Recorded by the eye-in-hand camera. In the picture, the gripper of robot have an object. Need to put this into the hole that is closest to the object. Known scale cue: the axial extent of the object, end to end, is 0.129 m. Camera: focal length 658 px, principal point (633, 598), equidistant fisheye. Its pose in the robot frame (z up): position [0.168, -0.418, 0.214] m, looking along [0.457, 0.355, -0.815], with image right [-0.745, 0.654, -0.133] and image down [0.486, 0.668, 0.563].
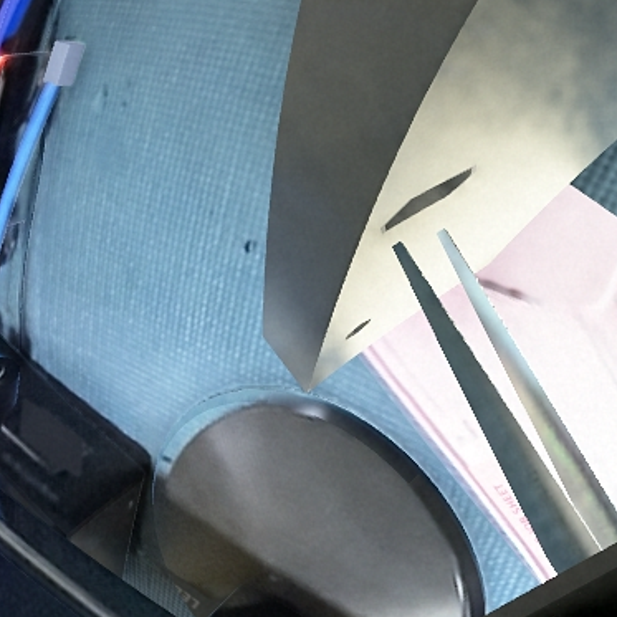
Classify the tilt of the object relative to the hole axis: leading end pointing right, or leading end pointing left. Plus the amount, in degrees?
6° right

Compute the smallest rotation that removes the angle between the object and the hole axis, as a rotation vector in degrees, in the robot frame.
[-16, 2, 0]

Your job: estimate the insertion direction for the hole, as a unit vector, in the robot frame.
[-0.13, -0.99, 0.00]

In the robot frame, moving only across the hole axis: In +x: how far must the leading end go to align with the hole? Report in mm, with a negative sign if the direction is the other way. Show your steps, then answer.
Move right ≈ 4.6 mm, along [-0.92, 0.12, -0.36]
Move away from the camera ≈ 0.1 mm, along [0.36, -0.05, -0.93]
x: 4.6 × -0.92 + 0.1 × 0.36 = -4.2 mm
Answer: -4.2

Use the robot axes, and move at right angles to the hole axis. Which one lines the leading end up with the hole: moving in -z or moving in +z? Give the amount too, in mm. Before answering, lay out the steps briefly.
Move right ≈ 4.6 mm, along [-0.92, 0.12, -0.36]
Move away from the camera ≈ 0.1 mm, along [0.36, -0.05, -0.93]
z: 4.6 × -0.36 + 0.1 × -0.93 = -1.7 mm
Answer: 1.7 mm -z

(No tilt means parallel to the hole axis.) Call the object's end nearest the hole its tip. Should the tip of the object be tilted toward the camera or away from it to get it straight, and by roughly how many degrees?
Toward the camera, 15°

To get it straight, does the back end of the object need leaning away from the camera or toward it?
Away from the camera

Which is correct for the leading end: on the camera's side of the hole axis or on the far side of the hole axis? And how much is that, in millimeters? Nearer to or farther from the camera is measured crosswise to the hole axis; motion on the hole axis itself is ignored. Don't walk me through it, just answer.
0.1 mm to the camera's side

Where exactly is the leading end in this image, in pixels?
(418, 236)

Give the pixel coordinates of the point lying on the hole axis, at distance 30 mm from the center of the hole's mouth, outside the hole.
(542, 350)

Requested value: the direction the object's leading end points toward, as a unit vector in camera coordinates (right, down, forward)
[-0.49, -0.85, -0.17]

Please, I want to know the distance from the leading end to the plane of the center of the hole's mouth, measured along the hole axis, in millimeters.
4.2

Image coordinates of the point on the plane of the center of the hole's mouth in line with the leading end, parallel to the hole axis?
(403, 216)

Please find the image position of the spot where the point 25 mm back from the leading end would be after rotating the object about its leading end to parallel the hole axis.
(514, 364)

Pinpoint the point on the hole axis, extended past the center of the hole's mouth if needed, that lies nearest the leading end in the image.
(444, 218)

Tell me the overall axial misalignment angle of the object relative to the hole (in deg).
16
